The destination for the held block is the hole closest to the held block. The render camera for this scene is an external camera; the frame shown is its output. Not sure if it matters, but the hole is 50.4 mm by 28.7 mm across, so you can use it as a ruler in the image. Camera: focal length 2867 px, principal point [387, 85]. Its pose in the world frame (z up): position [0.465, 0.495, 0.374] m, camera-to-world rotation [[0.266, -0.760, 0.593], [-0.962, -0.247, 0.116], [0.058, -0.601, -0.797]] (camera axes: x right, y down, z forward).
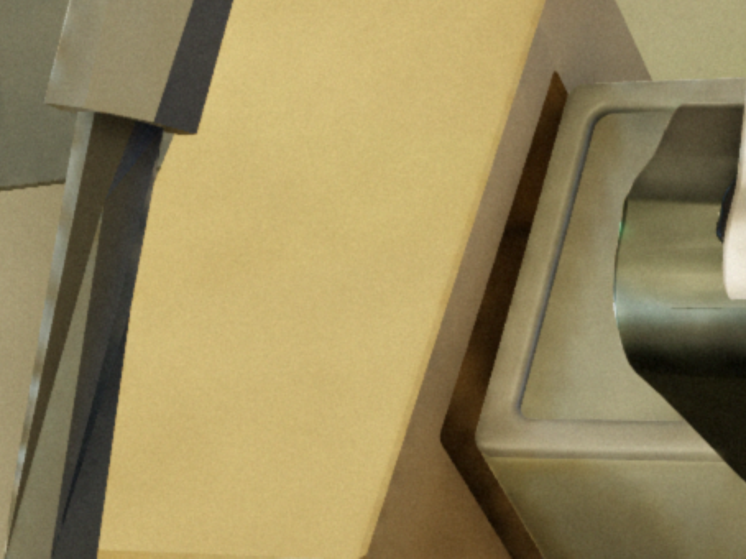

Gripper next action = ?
It's lined up and straight, so guide it straight in.
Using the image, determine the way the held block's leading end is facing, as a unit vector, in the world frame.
[-0.02, 0.91, -0.41]
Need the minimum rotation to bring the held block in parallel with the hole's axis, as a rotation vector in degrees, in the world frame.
[-1, 0, -1]
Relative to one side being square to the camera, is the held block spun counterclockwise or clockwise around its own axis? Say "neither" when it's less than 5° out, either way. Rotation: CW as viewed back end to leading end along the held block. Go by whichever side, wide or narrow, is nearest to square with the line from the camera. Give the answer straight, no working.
Clockwise
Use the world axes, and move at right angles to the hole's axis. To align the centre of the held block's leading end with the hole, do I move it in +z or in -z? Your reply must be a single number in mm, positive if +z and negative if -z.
0
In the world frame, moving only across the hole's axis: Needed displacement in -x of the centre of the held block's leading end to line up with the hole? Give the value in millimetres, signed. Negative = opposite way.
0
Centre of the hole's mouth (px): [543, 325]
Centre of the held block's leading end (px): [559, 328]
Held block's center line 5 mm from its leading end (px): [602, 328]
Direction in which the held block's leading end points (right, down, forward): [-0.90, 0.04, 0.43]
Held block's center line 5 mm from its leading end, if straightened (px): [601, 327]
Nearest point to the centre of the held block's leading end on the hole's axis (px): [558, 324]
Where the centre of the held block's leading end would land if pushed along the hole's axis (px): [545, 328]
